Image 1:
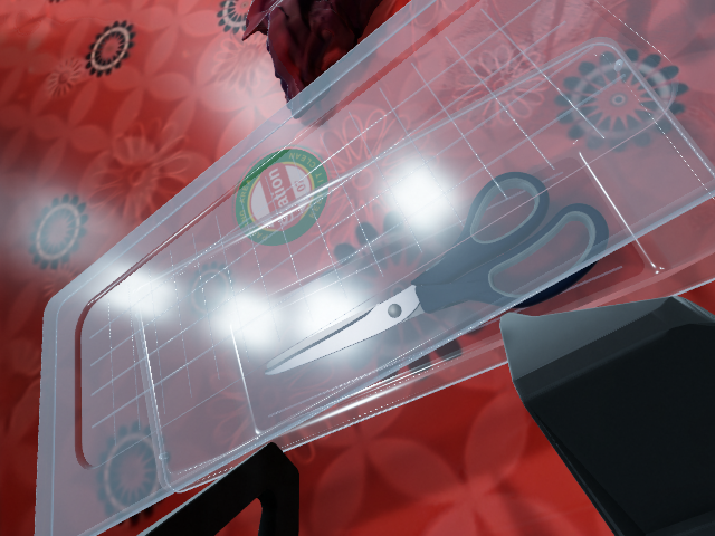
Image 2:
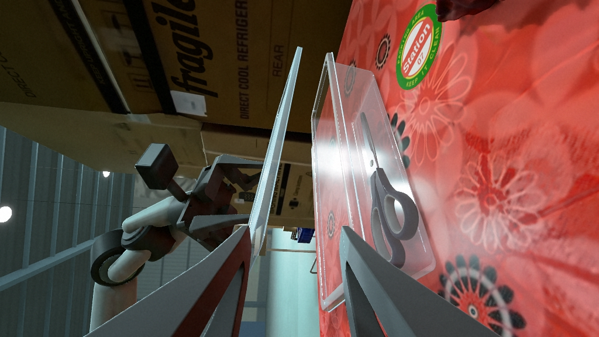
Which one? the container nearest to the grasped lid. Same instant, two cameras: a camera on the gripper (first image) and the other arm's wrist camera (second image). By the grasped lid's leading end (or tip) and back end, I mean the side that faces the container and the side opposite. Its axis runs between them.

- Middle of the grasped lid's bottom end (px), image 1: (294, 246)
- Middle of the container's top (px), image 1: (373, 274)
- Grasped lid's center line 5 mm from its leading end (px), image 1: (286, 241)
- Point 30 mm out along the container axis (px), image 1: (349, 257)
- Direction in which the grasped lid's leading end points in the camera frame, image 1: [0.50, 0.32, 0.81]
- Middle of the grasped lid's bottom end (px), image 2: (276, 148)
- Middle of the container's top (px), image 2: (324, 162)
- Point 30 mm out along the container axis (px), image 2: (297, 159)
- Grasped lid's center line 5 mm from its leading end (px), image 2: (271, 146)
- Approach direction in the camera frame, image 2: [0.99, 0.09, 0.12]
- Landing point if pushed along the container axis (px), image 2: (324, 152)
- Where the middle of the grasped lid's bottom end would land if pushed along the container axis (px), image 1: (349, 279)
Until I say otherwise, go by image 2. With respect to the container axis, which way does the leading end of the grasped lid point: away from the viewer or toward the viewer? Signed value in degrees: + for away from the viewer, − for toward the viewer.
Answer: 2
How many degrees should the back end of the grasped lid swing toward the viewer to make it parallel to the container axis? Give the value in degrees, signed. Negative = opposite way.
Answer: -2
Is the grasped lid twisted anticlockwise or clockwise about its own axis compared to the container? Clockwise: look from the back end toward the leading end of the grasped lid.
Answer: Anticlockwise
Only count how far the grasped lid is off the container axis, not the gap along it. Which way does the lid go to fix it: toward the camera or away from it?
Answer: Toward the camera, 5.6 mm.
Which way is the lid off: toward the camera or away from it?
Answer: Away from the camera, 5.6 mm.
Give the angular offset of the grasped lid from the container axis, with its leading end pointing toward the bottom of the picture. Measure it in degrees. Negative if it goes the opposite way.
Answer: 11
